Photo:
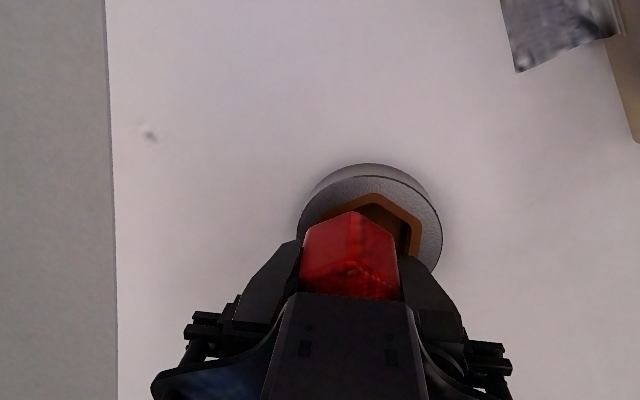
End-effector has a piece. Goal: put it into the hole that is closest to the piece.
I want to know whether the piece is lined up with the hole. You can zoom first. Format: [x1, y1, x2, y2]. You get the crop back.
[230, 120, 470, 360]
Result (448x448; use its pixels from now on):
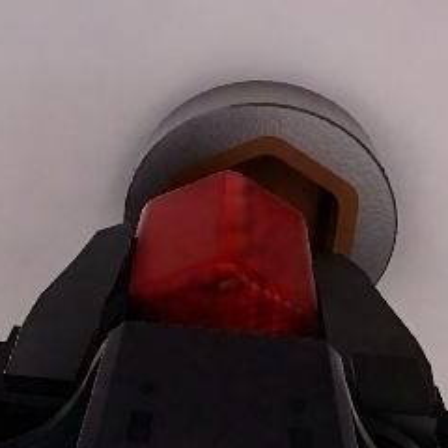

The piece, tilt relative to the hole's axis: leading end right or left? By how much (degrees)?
0 deg

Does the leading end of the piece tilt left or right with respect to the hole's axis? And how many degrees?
0 deg

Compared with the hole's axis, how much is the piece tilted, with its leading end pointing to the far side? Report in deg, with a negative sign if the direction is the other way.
0

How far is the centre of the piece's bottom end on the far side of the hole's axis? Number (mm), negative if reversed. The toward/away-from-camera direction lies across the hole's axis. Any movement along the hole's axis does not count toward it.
-3.1

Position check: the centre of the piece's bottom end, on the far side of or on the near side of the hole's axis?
near side

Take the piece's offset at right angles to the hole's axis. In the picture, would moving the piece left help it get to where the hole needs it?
No

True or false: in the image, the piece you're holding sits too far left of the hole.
True

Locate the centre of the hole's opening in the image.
(257, 231)

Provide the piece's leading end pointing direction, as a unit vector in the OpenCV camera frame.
[0.10, -0.40, 0.91]

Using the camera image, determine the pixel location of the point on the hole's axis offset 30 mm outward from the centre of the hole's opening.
(258, 298)

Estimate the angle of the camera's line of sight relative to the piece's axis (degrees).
32 deg

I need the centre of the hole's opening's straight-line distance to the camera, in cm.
18.9 cm

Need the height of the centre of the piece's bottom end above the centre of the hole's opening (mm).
13.6 mm

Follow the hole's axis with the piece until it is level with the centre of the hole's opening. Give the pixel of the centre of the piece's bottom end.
(223, 219)
